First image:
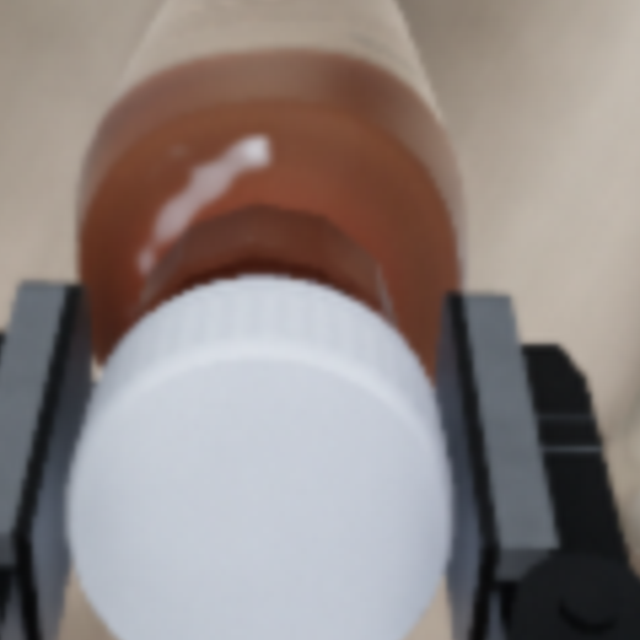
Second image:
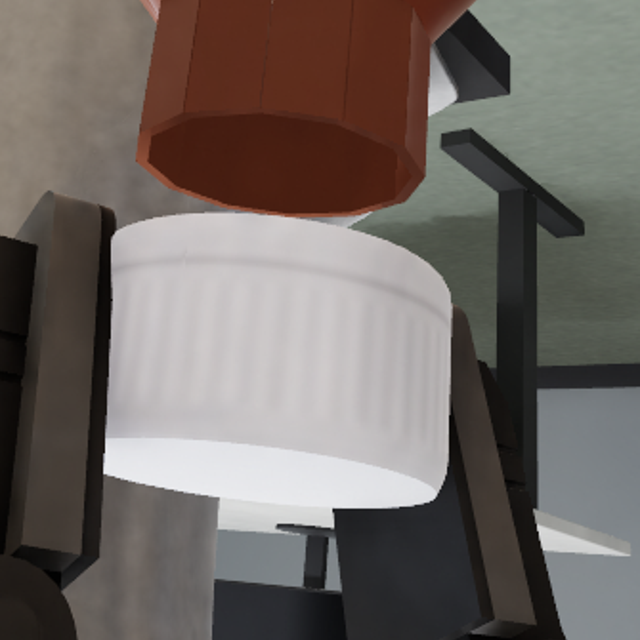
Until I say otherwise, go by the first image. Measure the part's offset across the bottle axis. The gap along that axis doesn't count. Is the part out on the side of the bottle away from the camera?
Yes
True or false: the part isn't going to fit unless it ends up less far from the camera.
True
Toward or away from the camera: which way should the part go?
Toward the camera
